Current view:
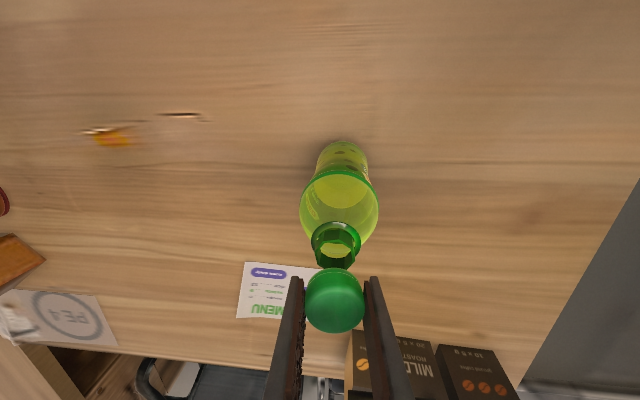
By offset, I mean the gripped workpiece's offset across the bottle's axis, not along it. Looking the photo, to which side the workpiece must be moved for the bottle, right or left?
Left
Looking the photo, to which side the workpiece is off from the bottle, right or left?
Right
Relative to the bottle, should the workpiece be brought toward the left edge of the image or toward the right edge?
It should be brought toward the left edge.
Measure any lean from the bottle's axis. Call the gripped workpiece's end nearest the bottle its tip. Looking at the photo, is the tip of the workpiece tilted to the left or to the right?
To the left.
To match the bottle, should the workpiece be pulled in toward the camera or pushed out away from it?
Pulled in
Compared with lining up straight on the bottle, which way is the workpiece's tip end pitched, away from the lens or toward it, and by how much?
Away from the lens, 5°
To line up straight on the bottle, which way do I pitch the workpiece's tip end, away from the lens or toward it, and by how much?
Toward the lens, 5°
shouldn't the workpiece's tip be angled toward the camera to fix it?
yes
